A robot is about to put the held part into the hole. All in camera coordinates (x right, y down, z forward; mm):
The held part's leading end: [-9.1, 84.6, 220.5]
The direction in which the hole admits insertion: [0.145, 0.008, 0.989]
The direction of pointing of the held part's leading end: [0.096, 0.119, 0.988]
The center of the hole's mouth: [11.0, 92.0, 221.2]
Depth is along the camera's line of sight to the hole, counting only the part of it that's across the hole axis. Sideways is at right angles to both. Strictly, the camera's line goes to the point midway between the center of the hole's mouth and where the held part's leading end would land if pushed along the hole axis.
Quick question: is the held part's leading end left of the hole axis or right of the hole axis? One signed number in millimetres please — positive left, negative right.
21.1
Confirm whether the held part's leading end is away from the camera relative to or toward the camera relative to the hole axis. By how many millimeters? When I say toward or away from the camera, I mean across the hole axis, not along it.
toward, 0.3 mm
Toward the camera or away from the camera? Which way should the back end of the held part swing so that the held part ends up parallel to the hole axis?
away
